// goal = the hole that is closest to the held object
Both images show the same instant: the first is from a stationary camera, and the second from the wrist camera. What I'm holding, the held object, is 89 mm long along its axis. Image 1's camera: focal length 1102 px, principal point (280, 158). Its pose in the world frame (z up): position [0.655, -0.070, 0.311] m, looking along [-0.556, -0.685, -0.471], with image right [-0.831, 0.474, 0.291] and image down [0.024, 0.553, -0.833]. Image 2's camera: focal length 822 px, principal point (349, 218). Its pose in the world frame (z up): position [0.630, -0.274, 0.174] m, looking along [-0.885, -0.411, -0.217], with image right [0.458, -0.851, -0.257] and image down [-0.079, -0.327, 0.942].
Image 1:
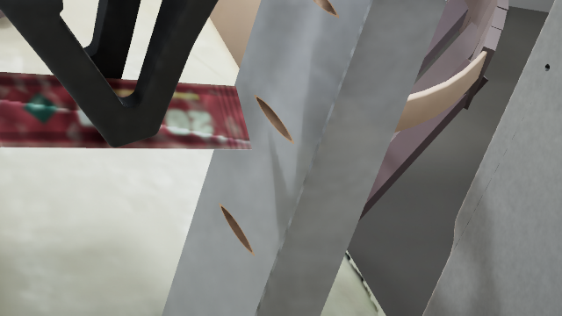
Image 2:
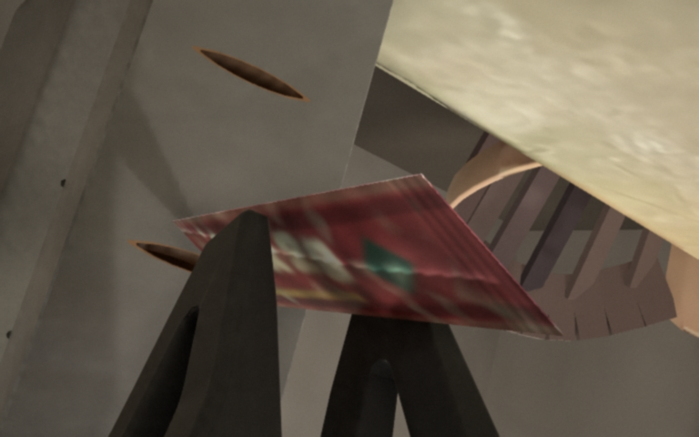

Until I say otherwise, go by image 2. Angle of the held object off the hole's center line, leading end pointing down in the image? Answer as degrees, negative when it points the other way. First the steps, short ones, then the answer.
Leading end at (212, 263)
50 mm back along its center line: (330, 261)
If it were straight, that would be at (331, 257)
The difference has a component of 3.9 px down in the image
At about 6.73 px/mm, that's 3.9 / 6.73 = 0.6 mm
Its back end leans asin(0.6 / 50) = 1° that way, so its leading end points up in the image
=> -1

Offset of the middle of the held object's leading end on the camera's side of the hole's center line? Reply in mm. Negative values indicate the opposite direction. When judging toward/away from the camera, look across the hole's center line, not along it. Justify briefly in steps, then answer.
Image 2: leading end at (212, 263), hole at (194, 263)
Image 1: leading end at (244, 117), hole at (273, 118)
Let g be the gap along the axis, d the offset away from image 2's camera, and s the offset downward in image 2
s ≈ 0.2 mm
In image 2 it looks 3.6 mm out along the axis: 0.33 g + 0.94 d = 3.6
In image 1 it looks 9.2 mm out along the axis: 0.86 g + 0.51 d - 0.1 s = 9.2
Solving: g = 10.7 mm, d = 0.1 mm
=> -0.1

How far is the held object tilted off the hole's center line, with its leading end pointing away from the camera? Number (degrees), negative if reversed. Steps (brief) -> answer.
If it were straight, the held object would be seen about 20° from end-on
It's seen about 20° from end-on
Its back end leans 20 - 20 = 0°
=> 0
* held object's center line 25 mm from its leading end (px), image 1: (173, 114)
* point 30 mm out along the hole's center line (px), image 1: (190, 116)
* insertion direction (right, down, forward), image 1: [0.85, 0.00, 0.52]
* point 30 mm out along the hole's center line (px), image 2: (249, 260)
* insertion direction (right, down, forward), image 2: [-0.50, 0.06, 0.87]
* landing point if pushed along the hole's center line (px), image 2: (194, 263)
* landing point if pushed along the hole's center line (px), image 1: (273, 118)

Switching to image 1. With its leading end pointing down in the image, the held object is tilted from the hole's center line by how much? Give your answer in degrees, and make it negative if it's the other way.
+1
